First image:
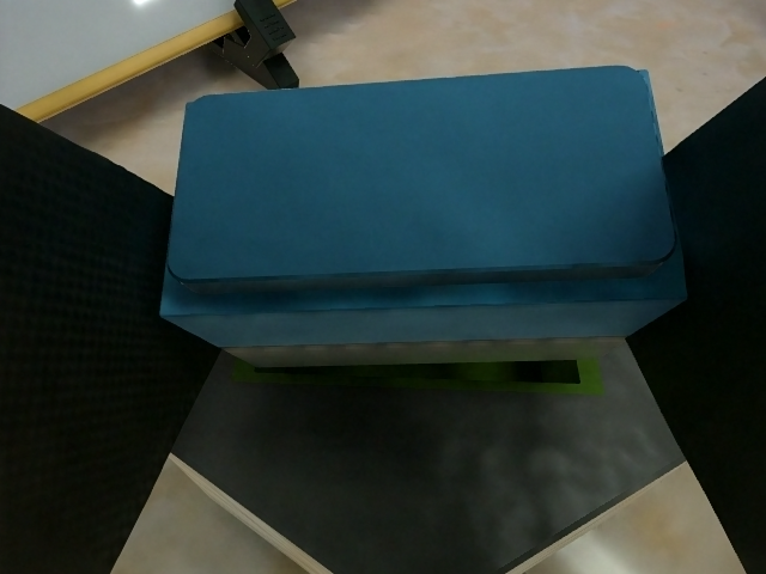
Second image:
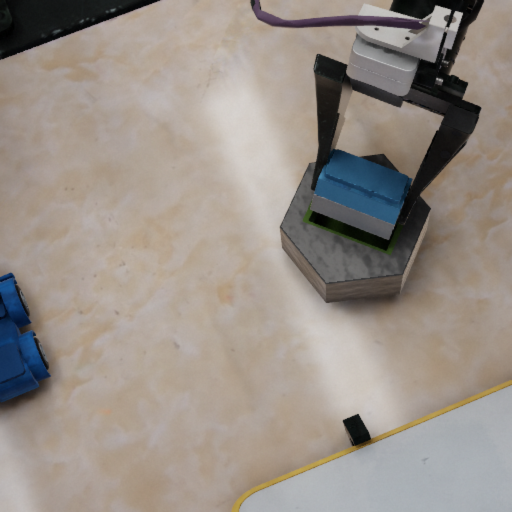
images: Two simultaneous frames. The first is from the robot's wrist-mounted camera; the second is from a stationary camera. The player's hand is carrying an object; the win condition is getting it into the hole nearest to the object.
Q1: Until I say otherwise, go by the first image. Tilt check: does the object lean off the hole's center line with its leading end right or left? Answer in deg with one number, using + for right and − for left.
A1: +3.1
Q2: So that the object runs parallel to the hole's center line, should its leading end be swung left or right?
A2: Left
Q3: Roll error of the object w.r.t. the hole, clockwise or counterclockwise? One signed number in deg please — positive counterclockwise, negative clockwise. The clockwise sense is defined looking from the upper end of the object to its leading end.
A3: +2.1
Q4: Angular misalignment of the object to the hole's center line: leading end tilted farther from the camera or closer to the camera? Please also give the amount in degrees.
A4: 18.2 degrees farther
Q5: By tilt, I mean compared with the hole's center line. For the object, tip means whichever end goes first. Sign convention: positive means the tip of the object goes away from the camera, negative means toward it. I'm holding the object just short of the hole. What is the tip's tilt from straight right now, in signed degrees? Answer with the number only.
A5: 18.2
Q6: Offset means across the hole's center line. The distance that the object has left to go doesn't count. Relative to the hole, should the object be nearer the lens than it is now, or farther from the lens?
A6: Farther
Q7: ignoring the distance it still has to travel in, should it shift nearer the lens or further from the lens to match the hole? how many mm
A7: further from the lens, 1.5 mm
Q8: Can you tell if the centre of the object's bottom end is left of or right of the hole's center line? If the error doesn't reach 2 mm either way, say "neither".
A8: neither
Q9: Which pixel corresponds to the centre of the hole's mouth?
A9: (416, 309)
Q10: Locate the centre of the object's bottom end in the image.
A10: (420, 283)
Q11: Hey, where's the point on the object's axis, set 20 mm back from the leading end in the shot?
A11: (416, 243)
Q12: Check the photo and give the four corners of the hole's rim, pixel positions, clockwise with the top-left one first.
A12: (279, 247), (557, 254), (580, 383), (253, 372)
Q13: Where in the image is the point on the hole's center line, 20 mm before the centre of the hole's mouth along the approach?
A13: (419, 249)
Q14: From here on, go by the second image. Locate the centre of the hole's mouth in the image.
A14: (355, 217)
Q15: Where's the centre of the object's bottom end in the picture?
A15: (355, 209)
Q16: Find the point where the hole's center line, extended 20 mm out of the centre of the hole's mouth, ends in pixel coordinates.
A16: (355, 207)
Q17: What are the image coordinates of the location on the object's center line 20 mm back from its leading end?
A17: (360, 193)
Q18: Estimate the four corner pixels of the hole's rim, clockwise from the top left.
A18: (324, 184), (402, 214), (386, 250), (308, 220)
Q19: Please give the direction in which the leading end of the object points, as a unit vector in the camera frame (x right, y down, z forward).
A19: [-0.13, 0.57, 0.81]
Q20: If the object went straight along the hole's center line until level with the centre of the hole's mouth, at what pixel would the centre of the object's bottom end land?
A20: (355, 215)
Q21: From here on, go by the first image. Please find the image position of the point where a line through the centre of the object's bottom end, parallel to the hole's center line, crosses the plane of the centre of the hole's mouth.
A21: (418, 315)
